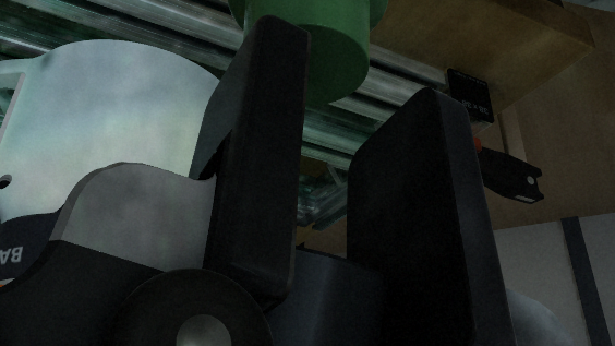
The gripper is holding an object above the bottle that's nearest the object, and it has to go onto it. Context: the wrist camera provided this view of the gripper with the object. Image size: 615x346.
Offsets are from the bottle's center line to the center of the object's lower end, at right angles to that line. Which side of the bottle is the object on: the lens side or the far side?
the far side

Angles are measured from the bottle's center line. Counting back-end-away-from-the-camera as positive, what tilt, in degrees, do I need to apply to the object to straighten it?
-9.5 degrees

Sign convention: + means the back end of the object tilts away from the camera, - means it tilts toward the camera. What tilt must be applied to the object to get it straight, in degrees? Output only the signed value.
-9.5

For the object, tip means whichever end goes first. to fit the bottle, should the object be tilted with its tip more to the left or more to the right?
left

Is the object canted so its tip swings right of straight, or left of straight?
Right

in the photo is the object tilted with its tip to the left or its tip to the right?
right
